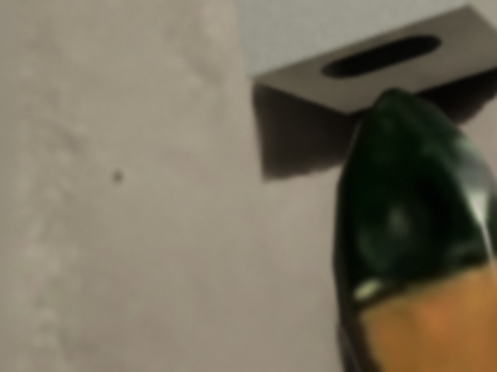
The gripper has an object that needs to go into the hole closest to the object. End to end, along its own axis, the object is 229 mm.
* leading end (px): (391, 90)
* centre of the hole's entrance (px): (381, 57)
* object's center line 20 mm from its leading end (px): (412, 190)
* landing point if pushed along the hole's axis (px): (385, 60)
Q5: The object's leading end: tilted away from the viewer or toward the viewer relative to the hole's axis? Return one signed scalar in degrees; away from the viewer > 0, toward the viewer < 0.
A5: 1
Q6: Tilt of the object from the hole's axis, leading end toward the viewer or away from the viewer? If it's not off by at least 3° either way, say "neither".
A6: neither
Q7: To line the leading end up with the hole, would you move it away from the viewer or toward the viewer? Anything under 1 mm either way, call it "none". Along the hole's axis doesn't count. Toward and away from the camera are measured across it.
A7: toward
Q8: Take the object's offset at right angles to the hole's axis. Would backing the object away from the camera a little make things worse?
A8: Yes
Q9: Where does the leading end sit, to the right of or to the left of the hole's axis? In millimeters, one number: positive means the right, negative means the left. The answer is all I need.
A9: 0.7
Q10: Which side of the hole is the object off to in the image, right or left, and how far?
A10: Right, 0.7 mm
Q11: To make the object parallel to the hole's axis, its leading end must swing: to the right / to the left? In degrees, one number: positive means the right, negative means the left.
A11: 0
